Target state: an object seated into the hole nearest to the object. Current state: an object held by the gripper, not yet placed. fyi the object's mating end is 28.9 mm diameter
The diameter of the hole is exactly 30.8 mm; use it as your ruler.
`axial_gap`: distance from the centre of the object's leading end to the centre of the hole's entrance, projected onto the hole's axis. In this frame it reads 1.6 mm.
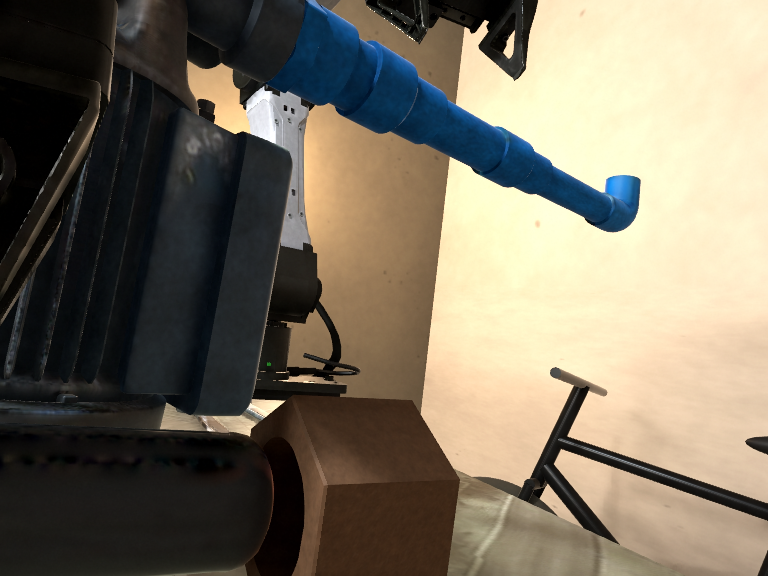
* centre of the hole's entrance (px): [274, 509]
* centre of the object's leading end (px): [257, 498]
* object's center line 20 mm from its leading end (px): [165, 500]
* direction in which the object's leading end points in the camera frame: [0.83, 0.17, 0.53]
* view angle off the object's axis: 68°
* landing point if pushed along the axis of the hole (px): [264, 498]
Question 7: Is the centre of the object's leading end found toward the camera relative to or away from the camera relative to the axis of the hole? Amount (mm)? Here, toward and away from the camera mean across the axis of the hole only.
5.8 mm away
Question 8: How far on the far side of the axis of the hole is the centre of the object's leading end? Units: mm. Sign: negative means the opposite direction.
5.8
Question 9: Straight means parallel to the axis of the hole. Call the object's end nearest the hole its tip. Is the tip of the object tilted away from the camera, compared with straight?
Yes
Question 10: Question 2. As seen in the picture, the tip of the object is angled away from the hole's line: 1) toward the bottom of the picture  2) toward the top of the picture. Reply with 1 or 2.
1
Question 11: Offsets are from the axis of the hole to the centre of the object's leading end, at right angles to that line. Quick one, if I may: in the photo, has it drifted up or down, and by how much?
Up, 2.4 mm
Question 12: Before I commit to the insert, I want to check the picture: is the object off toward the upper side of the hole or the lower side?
It's off toward the upper side in the picture.
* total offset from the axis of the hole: 6.3 mm
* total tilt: 2°
